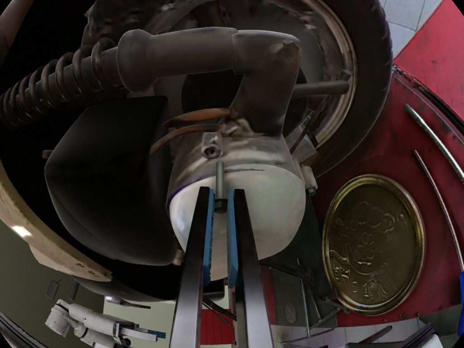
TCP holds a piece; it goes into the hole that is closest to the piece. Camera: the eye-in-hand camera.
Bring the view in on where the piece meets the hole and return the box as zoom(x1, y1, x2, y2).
zoom(170, 120, 270, 220)
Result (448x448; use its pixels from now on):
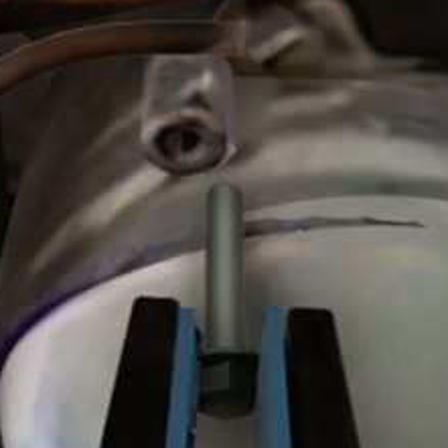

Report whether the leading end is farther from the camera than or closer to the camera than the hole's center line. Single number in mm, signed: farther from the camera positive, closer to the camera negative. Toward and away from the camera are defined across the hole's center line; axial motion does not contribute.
4.0

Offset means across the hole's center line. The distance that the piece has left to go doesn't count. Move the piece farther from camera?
No

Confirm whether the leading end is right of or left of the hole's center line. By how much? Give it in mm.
6.8 mm right

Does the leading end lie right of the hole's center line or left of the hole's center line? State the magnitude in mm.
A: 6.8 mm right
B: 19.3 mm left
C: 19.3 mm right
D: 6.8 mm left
A
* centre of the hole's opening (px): (183, 146)
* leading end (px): (224, 192)
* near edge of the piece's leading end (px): (225, 180)
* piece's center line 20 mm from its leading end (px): (225, 290)
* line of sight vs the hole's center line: 44°
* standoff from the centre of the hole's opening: 6.9 mm
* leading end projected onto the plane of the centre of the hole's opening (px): (224, 163)
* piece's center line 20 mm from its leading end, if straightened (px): (226, 290)
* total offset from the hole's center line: 7.9 mm
